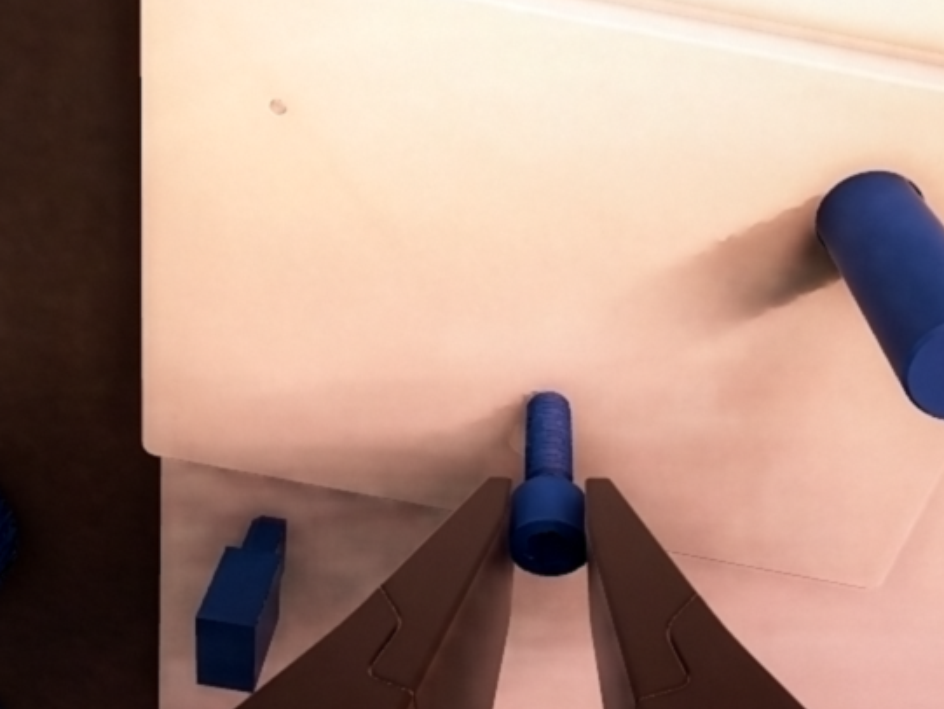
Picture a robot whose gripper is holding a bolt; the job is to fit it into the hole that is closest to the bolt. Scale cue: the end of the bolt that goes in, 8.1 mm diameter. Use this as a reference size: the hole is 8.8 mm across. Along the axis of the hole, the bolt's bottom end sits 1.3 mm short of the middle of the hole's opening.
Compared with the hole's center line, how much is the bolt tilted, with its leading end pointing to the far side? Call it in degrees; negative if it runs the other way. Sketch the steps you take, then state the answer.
If it were straight, the bolt would be seen about 43° from end-on
It's seen about 44° from end-on
Its rear end leans 44 - 43 = 1° to the far side, so its leading end points to the near side
Answer: -1

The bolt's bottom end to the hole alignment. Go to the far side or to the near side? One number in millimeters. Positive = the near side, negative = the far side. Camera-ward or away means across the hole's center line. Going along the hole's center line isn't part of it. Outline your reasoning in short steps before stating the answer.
Leading end at (548, 408), hole at (533, 438)
Gap along the axis ≈ 1.3 mm
Pushed straight in, it lands at (548, 403)
Its miss has a component of 36.1 px to the near side
Scale that way ≈ 4.14 px/mm
Offset = 36.1 / 4.14 = 8.7 mm
Answer: -8.7

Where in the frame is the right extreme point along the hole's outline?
(557, 440)

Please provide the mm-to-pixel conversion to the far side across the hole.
4.0

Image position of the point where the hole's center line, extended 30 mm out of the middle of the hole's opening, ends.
(526, 587)

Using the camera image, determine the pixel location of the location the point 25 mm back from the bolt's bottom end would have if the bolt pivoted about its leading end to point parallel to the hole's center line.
(545, 527)
